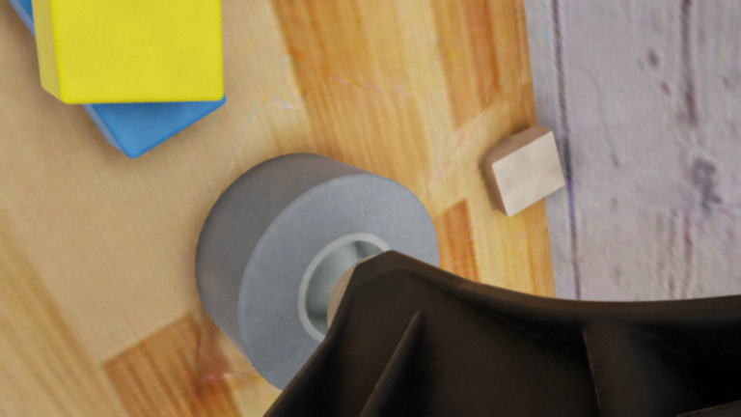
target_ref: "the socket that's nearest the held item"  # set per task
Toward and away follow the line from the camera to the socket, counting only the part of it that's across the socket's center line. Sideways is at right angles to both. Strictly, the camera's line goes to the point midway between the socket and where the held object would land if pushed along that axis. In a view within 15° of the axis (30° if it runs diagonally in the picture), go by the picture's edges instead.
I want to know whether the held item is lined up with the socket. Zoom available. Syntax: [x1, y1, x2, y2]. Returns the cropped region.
[220, 147, 490, 417]
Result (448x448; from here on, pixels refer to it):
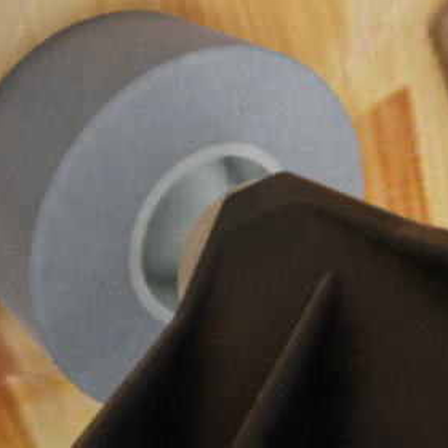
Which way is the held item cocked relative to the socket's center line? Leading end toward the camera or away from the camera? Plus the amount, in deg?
8.7° away
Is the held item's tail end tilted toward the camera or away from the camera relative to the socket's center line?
toward
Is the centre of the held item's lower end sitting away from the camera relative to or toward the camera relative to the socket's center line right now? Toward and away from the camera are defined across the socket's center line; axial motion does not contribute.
toward
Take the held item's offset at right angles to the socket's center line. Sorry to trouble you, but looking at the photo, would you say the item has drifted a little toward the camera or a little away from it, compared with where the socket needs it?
toward
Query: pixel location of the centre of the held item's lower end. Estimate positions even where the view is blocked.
(260, 266)
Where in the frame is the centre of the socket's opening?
(216, 237)
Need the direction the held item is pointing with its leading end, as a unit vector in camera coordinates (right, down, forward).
[-0.48, -0.15, 0.87]
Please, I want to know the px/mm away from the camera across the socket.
4.1
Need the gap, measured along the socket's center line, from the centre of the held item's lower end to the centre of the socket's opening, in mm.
21
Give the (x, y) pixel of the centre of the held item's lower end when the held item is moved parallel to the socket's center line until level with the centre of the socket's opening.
(195, 222)
